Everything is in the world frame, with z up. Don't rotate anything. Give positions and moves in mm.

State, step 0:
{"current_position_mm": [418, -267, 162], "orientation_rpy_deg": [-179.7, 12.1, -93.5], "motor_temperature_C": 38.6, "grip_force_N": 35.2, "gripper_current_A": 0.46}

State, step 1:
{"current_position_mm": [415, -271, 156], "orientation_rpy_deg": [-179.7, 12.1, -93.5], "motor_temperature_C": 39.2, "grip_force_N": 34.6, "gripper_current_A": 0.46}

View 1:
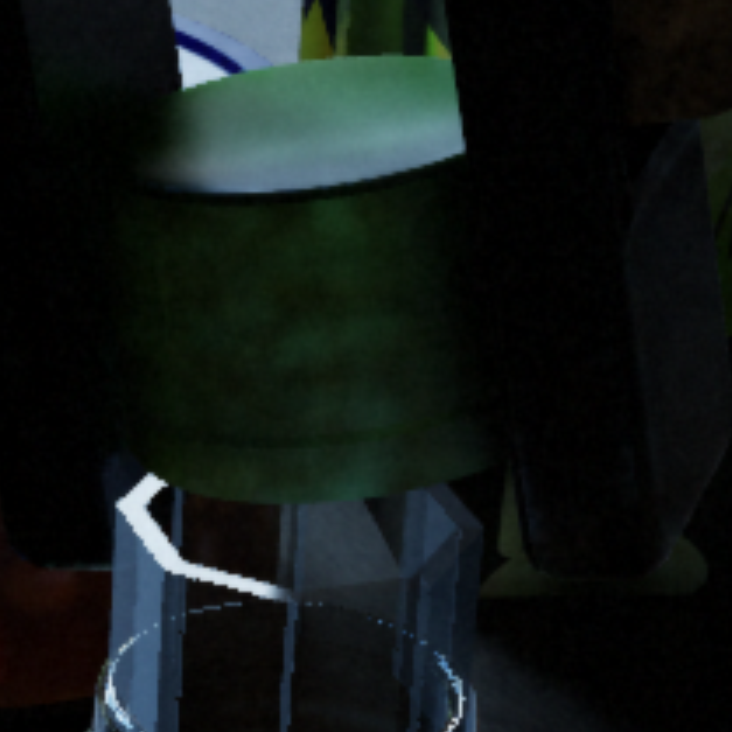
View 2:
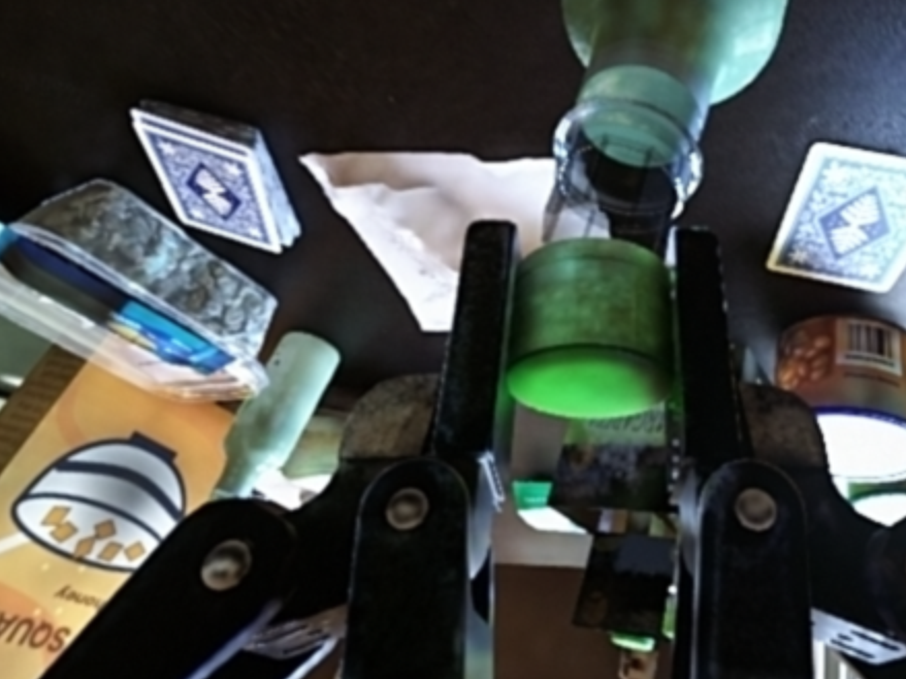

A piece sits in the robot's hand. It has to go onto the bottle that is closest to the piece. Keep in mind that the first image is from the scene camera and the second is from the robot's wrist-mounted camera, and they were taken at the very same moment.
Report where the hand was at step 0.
[418, -267, 162]
